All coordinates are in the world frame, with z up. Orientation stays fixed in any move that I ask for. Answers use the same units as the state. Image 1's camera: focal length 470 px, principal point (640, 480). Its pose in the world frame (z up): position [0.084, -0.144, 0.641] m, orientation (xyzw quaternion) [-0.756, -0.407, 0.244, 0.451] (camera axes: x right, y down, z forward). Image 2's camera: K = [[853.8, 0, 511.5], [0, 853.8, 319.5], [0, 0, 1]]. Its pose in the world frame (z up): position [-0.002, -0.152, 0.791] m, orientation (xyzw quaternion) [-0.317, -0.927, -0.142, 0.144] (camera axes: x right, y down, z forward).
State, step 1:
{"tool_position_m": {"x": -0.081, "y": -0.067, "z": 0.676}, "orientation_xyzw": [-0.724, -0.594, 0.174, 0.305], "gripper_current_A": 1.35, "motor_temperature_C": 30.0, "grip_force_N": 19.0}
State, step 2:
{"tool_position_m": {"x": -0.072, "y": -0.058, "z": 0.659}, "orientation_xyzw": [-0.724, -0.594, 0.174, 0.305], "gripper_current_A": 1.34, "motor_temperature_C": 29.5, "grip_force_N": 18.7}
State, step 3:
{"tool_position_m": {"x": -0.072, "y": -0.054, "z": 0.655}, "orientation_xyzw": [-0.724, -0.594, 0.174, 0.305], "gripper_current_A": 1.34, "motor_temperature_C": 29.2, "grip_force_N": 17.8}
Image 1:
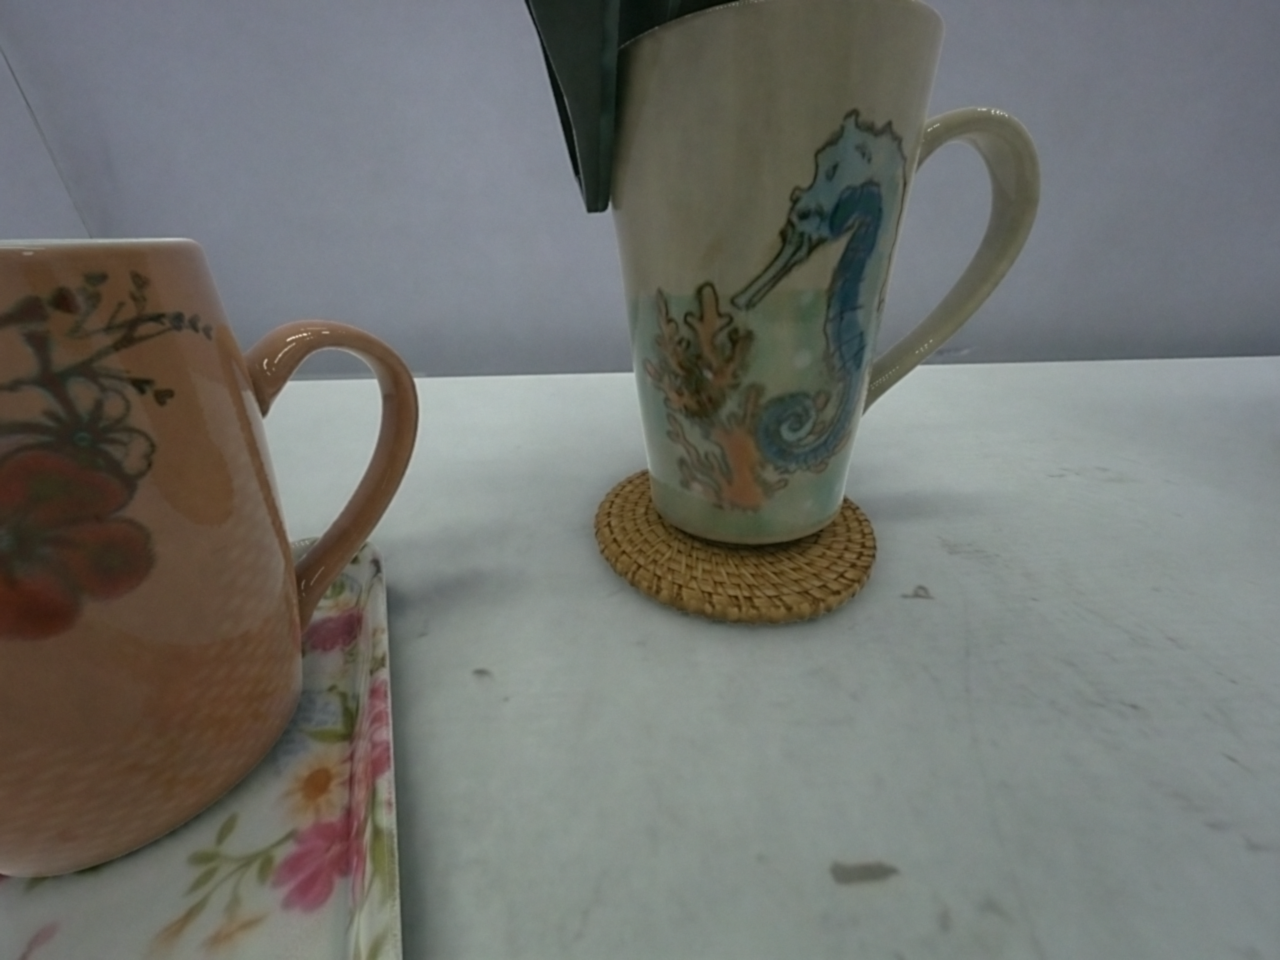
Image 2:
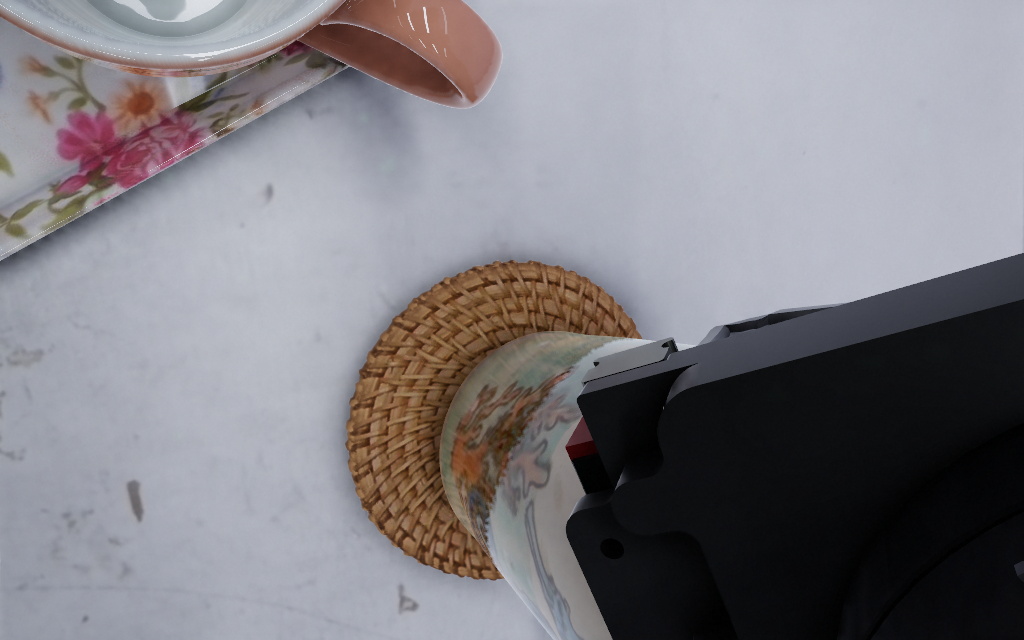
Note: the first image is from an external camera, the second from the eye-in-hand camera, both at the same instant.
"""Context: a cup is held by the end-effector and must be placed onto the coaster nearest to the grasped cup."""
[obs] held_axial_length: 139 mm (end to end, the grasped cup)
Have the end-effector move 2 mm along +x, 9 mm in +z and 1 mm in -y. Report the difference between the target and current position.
{"x": 0.002, "y": -0.001, "z": 0.009}
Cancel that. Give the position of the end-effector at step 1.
{"x": -0.081, "y": -0.067, "z": 0.676}
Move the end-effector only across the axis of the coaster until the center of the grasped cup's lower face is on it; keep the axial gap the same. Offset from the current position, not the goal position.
{"x": 0.006, "y": -0.010, "z": 0.000}
